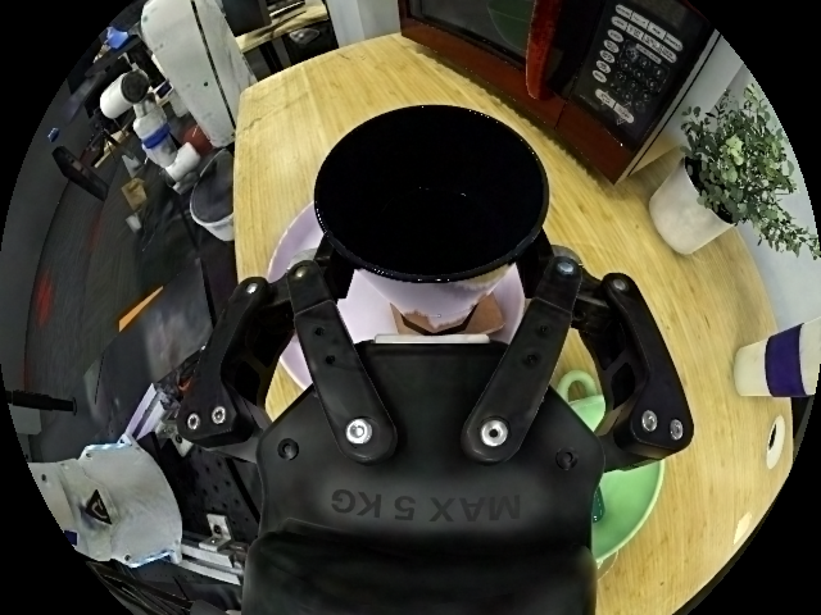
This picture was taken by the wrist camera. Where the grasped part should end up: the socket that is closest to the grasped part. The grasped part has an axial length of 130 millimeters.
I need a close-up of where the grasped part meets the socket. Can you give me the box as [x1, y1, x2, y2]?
[320, 70, 610, 360]
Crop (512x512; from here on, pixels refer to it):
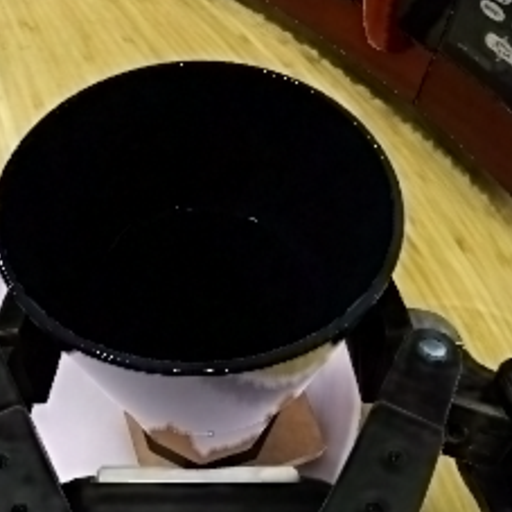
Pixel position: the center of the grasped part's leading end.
(205, 399)
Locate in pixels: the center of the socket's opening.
(206, 402)
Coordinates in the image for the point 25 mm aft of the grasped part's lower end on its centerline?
(205, 378)
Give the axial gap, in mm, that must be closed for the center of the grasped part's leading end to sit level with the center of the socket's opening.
Unclear from this far: roughly 22 to 47 mm. A closer look would settle it.
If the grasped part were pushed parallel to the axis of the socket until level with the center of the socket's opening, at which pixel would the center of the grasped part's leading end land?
(206, 416)
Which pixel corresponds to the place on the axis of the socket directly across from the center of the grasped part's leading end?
(206, 383)
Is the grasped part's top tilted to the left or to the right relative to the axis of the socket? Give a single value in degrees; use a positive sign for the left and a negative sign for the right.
0
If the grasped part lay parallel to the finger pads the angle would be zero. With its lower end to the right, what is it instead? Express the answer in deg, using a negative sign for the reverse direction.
0
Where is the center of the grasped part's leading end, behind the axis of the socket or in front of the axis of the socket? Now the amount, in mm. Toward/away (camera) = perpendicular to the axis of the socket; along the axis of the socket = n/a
6.8 mm in front
